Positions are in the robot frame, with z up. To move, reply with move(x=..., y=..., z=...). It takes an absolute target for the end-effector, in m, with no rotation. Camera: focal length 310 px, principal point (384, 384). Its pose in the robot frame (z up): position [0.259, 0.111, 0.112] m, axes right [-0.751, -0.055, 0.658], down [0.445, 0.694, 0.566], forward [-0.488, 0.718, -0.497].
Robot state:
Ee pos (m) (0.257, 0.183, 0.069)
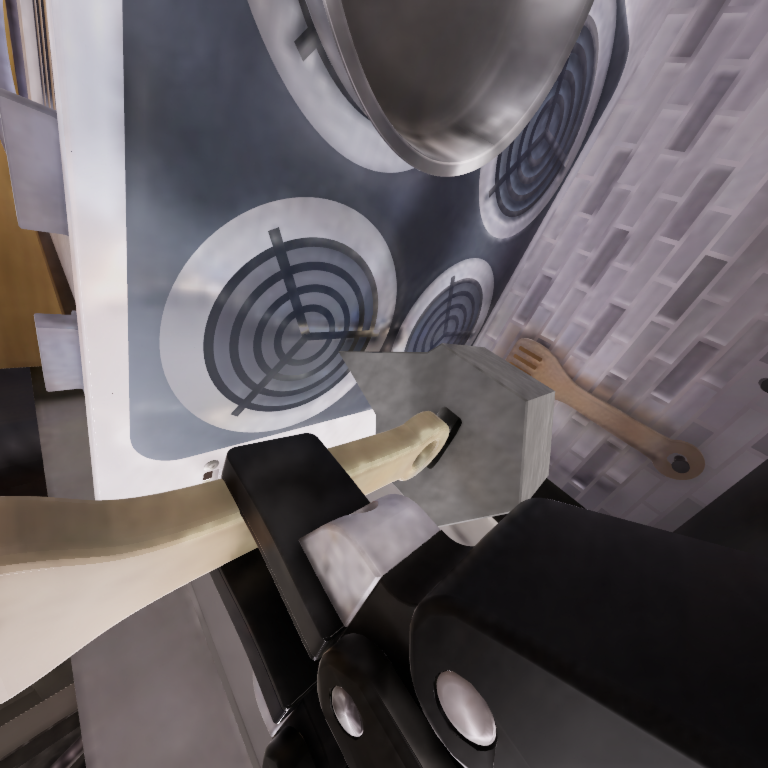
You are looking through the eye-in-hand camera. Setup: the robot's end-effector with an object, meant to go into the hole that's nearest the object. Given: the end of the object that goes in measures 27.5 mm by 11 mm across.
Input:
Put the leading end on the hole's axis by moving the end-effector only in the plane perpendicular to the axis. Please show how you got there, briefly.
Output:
Now at (0.257, 0.183, 0.069)
Move by (0.001, 0.002, -0.001)
x: 0.257 + 0.001 = 0.258
y: 0.183 + 0.002 = 0.185
z: 0.069 - 0.001 = 0.068
So: move(x=0.258, y=0.185, z=0.068)
